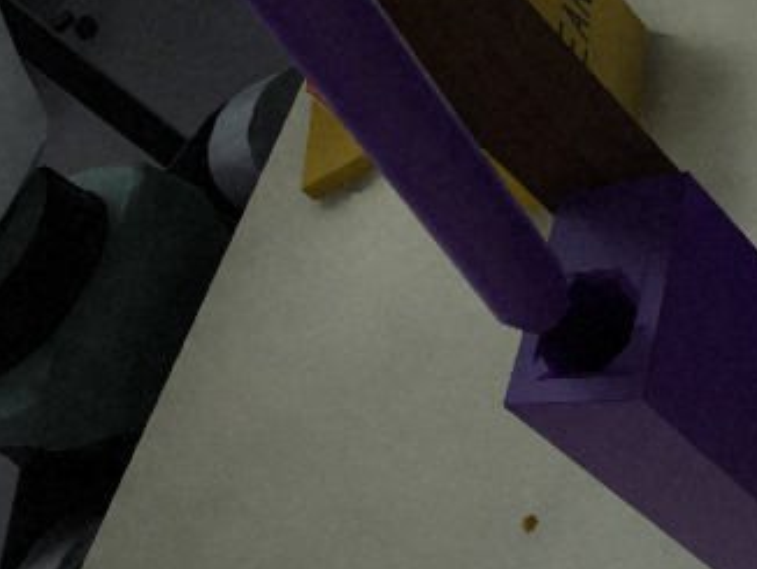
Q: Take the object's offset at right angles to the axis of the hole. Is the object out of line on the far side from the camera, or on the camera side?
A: On the far side from the camera, 2.5 mm.
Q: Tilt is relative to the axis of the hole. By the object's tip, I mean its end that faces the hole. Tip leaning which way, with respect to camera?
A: Away from the camera.
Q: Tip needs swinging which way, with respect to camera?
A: Toward the camera.
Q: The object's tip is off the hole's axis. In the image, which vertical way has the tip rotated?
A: Down
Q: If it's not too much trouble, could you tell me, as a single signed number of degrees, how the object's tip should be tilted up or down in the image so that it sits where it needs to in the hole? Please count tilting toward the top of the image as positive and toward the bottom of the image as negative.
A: +8°
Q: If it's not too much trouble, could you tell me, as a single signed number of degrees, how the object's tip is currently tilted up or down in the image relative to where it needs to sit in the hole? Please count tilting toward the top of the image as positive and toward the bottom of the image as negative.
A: -8°
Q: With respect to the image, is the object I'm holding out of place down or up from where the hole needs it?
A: down
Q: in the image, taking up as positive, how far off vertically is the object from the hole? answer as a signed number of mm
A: -2.3 mm
